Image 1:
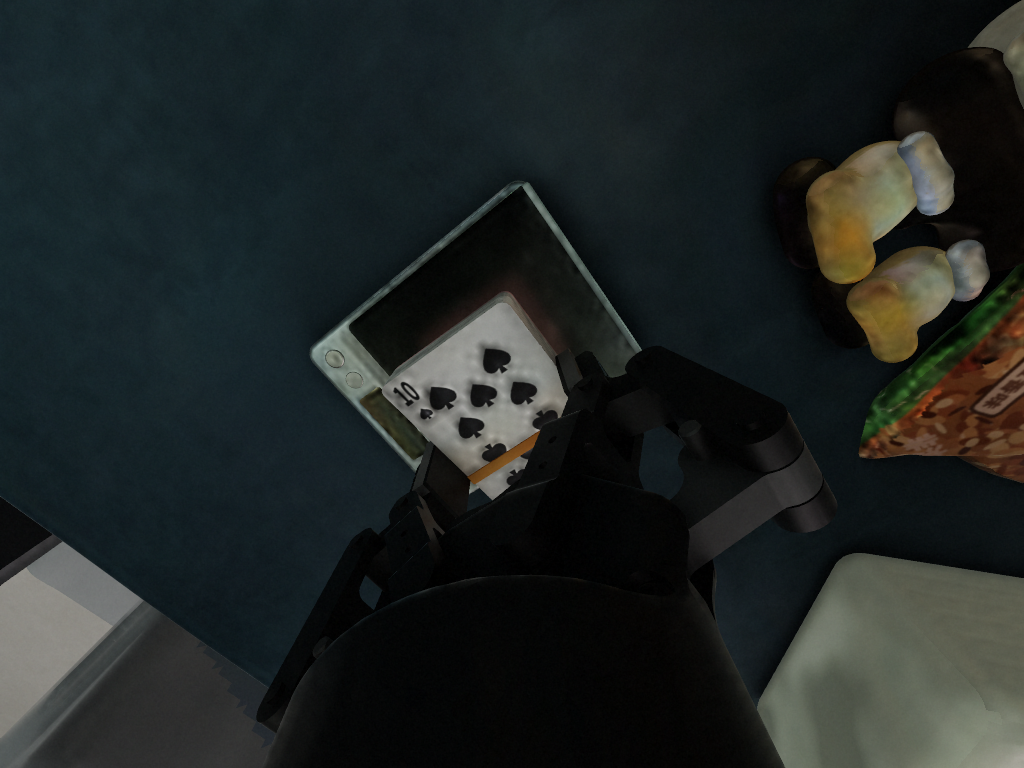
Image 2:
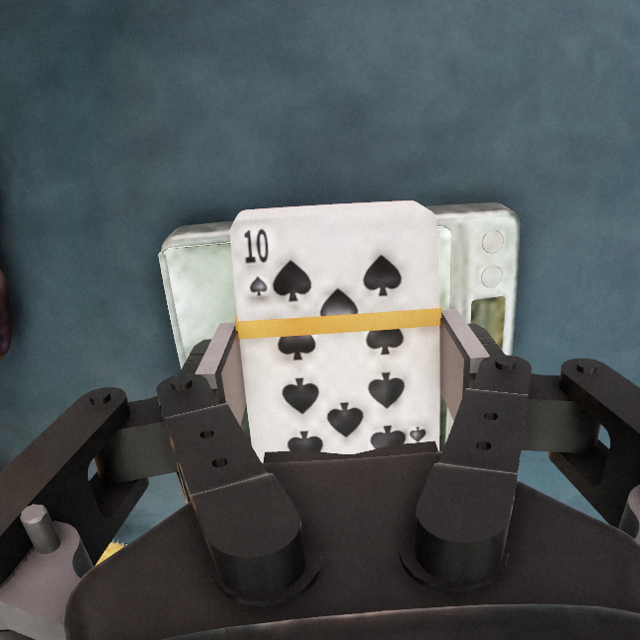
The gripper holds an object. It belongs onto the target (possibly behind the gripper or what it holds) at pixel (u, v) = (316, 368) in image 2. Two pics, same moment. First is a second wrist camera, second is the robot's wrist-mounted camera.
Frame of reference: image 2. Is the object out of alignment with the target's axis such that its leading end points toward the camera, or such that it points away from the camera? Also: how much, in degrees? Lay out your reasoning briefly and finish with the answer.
Leading end at (336, 341)
10 mm back along its center line: (337, 350)
If it were straight, that would be at (337, 356)
The difference has a component of 5.6 px toward the camera
At about 2.94 px/mm, that's 5.6 / 2.94 = 1.9 mm
Its rear end leans asin(1.9 / 10) = 11° that way, so its leading end points away from the camera
Answer: Away, 11 degrees

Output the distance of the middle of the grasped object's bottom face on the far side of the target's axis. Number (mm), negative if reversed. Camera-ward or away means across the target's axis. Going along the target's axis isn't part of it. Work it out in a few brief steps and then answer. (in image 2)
Image 2: leading end at (336, 341), target at (316, 368)
Image 1: leading end at (511, 405), target at (501, 350)
Let g be the gap along the axis, d the offset away from image 2's camera, and s the offset to the right in image 2
s ≈ 7.4 mm
In image 2 it looks -8.4 mm out along the axis: 0.5 g + 0.87 d - 0.03 s = -8.4
In image 1 it looks 22.2 mm out along the axis: 0.28 g - 0.67 d + 0.69 s = 22.2
Solving: g = 16.2 mm, d = -18.7 mm
Answer: -18.7

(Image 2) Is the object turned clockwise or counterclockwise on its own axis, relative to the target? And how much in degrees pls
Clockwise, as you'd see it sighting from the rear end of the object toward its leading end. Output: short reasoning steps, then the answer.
Across its leading end, its midline runs from (244, 346) to (428, 335)
Matched to the target, that would run from (244, 347) to (428, 333)
So it's rolled about 1° clockwise
Answer: Clockwise, 1 degree

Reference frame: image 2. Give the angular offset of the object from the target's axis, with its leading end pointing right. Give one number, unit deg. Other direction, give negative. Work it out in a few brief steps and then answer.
Leading end at (336, 341)
10 mm back along its center line: (337, 350)
If it were straight, that would be at (337, 356)
The difference has a component of 0.5 px left
At about 3.35 px/mm, that's 0.5 / 3.35 = 0.1 mm
Its rear end leans asin(0.1 / 10) = 1° that way, so its leading end points right
Answer: +1
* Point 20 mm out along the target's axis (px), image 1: (498, 363)
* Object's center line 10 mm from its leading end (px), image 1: (513, 418)
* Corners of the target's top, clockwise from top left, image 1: (346, 328), (526, 182), (654, 371), (481, 482)
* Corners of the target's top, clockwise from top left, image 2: (159, 250), (452, 227), (445, 457), (208, 475)
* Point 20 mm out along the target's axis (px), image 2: (316, 398)
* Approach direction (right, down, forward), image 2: [-0.06, -0.34, 0.94]
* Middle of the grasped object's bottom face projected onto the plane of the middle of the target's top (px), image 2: (334, 320)
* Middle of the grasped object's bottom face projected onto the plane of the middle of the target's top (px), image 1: (512, 391)

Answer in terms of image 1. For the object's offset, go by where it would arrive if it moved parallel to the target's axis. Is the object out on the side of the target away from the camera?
Yes

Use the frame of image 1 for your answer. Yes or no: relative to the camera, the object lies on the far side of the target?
Yes
